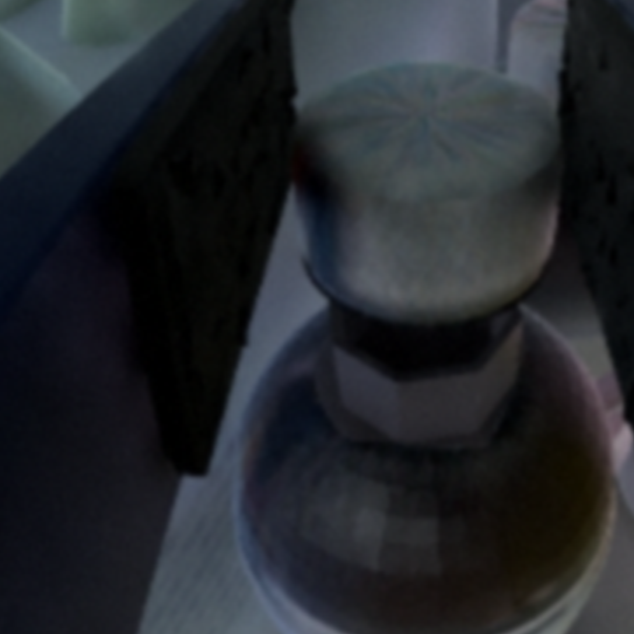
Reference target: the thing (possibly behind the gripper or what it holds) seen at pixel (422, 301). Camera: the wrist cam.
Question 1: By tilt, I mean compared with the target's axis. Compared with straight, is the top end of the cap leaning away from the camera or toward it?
Away
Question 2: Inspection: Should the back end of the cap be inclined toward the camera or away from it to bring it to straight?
The back end should be inclined 5° toward the camera.
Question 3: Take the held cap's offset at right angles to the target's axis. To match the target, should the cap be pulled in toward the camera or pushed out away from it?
Pulled in
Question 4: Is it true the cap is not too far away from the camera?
No
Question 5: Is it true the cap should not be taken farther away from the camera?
Yes
